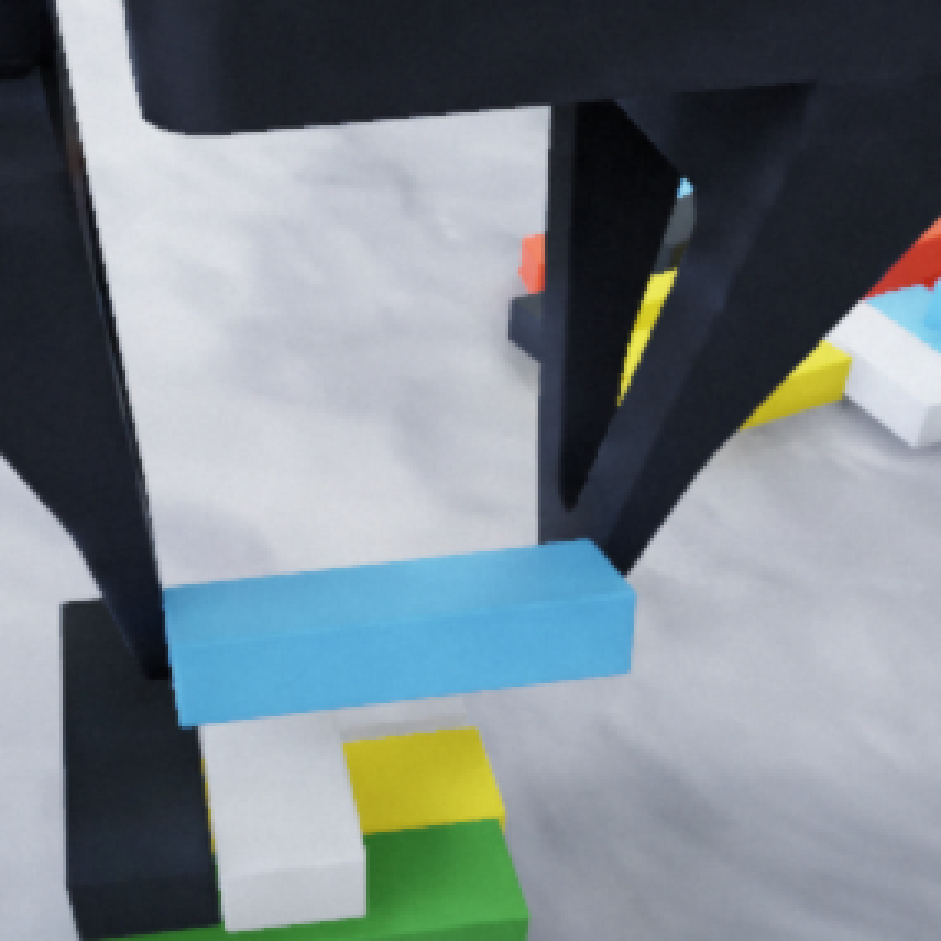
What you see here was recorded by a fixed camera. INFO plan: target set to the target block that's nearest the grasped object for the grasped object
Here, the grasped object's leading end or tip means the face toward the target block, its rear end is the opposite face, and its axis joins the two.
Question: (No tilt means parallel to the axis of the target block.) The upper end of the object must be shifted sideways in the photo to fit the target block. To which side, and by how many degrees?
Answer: Right, 2°

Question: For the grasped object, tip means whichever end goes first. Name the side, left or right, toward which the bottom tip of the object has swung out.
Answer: right

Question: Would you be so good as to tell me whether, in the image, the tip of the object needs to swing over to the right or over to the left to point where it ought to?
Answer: It needs to swing 2° over to the left.

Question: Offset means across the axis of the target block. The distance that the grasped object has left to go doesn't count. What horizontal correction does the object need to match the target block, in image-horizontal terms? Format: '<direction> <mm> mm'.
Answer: right 2.8 mm

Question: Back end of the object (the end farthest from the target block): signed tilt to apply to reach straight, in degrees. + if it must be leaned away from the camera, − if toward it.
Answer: -13°
